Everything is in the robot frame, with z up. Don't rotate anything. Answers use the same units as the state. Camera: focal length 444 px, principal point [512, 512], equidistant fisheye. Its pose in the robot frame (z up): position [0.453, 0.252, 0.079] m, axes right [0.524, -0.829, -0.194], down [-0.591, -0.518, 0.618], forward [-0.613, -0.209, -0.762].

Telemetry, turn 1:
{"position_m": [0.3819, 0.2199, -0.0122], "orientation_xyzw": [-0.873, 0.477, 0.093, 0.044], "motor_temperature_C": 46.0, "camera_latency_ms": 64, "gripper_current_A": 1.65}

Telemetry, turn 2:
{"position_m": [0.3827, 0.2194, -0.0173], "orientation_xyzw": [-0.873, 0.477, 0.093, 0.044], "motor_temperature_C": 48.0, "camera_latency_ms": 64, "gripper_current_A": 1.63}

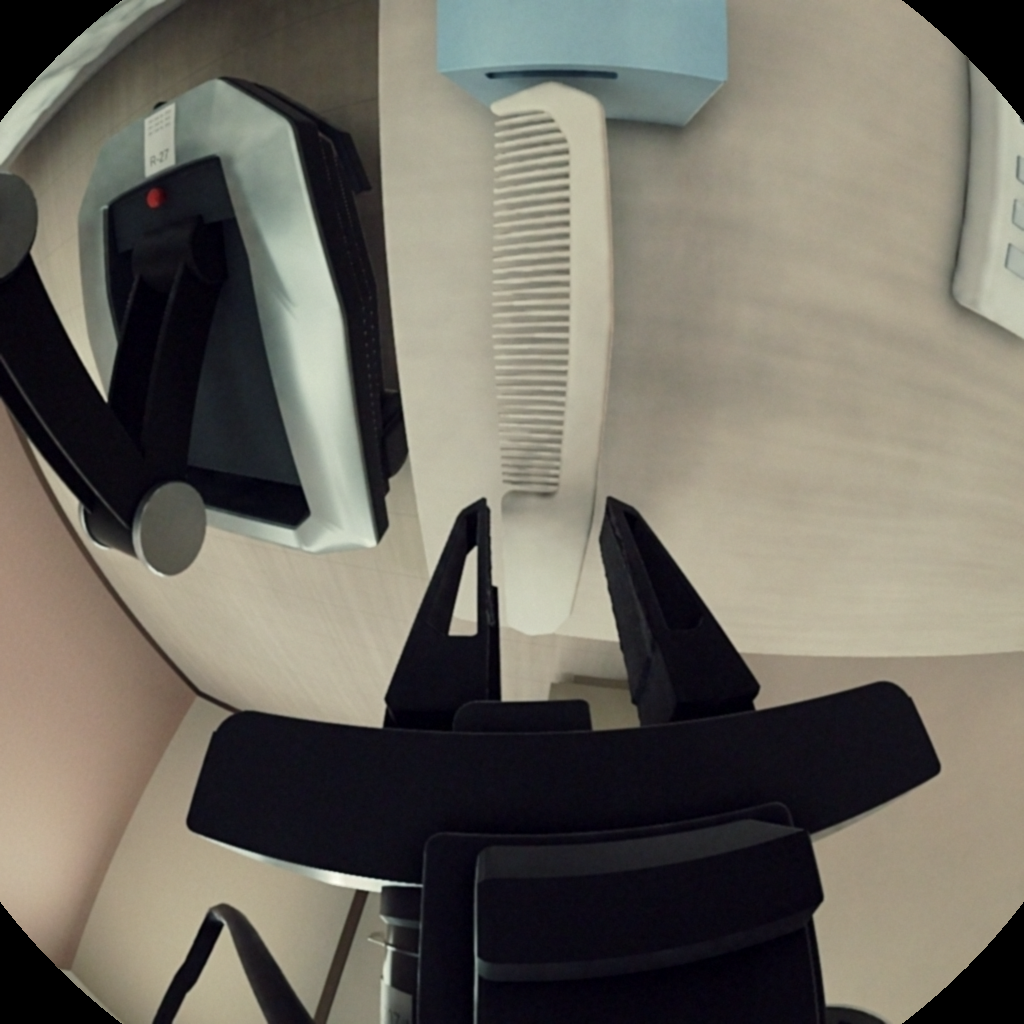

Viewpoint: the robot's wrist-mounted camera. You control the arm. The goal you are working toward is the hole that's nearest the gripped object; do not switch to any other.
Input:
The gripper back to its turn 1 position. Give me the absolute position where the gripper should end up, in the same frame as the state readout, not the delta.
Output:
[0.3819, 0.2199, -0.0122]
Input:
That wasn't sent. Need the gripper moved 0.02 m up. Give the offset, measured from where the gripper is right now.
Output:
[0.0000, 0.0000, 0.0200]
